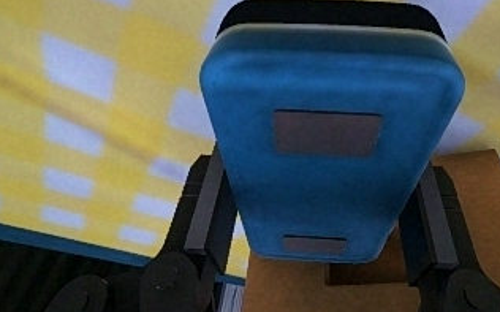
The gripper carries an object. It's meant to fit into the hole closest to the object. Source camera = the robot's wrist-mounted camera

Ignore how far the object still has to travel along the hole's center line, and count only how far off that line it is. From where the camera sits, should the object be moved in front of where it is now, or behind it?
in front
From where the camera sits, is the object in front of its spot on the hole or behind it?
behind
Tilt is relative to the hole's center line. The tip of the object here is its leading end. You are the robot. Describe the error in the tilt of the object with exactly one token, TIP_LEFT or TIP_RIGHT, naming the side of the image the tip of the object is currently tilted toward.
TIP_LEFT
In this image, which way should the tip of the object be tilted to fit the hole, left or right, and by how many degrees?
Right, 13.4 degrees
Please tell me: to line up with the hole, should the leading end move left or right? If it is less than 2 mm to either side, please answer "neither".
Right
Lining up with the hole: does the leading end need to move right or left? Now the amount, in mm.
29.1 mm right
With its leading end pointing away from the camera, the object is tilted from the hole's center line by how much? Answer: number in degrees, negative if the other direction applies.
6.5
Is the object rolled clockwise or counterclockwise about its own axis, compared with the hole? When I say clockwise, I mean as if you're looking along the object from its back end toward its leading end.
Clockwise
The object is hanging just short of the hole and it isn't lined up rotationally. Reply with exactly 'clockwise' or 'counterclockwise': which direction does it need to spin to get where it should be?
counterclockwise
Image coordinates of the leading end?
(313, 236)
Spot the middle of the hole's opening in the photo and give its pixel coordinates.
(385, 254)
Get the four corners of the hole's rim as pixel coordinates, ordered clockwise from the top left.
(323, 233), (444, 223), (461, 279), (324, 286)
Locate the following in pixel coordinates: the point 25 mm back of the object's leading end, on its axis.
(315, 213)
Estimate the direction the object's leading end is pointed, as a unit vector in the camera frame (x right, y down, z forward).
[-0.01, 0.68, 0.73]
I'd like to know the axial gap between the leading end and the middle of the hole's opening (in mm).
7.5
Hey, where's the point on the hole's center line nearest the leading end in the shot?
(384, 247)
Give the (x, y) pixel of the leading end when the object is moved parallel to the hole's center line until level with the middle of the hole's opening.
(316, 243)
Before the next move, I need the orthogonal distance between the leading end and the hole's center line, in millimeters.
32.6
